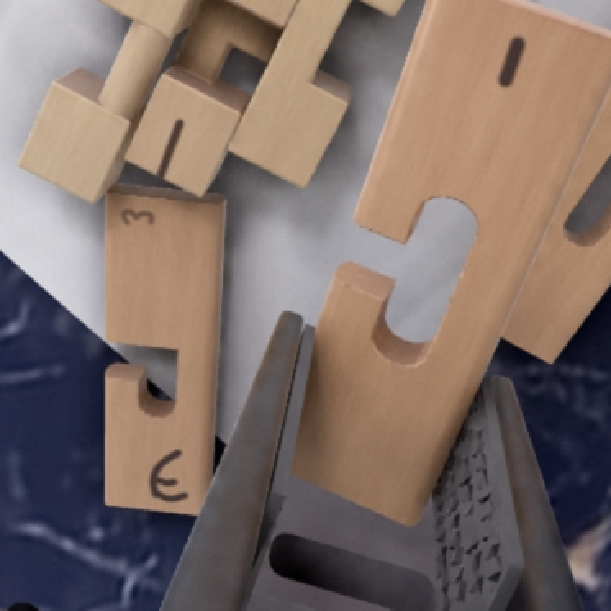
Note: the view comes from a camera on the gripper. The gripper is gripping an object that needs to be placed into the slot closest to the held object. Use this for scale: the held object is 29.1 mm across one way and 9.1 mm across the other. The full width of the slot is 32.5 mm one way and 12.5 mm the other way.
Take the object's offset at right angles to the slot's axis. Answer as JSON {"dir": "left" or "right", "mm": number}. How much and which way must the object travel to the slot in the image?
{"dir": "right", "mm": 7.0}
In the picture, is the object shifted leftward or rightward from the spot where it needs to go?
It's shifted leftward.
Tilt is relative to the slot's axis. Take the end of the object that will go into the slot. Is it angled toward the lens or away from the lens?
Away from the lens
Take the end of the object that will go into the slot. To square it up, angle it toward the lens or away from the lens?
Toward the lens
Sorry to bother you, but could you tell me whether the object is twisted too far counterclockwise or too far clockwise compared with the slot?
Clockwise
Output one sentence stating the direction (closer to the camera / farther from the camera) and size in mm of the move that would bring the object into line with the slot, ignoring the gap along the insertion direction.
Move it 1.8 mm closer to the camera.
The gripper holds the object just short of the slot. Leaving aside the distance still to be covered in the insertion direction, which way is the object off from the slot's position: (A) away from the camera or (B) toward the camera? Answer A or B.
A
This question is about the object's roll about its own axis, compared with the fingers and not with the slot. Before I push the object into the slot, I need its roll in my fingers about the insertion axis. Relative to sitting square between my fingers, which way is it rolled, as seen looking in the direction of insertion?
Clockwise
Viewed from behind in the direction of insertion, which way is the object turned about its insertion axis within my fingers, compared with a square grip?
Clockwise
